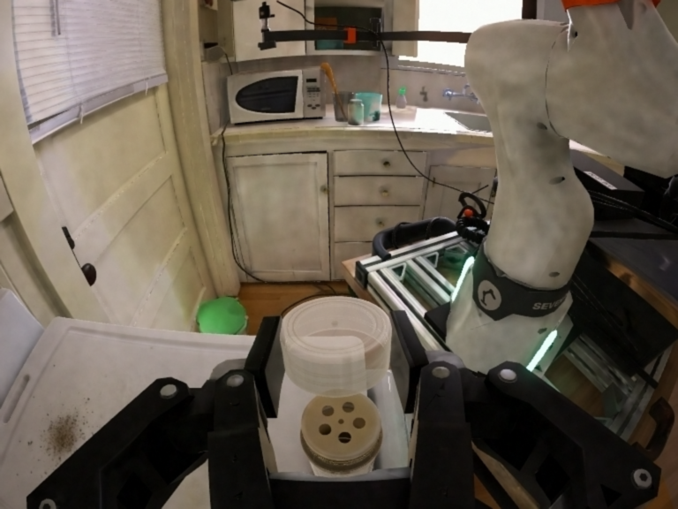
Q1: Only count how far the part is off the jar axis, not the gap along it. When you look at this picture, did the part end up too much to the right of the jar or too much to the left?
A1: left
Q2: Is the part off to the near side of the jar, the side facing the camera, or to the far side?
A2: far
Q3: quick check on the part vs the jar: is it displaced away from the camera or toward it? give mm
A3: away from the camera, 12 mm
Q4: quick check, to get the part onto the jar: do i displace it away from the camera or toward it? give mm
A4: toward the camera, 12 mm
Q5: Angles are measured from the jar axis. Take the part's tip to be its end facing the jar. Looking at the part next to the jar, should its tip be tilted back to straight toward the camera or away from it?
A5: Its tip should be tilted back away from the camera.
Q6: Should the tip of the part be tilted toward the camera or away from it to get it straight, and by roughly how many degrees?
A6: Away from the camera, 13.9°
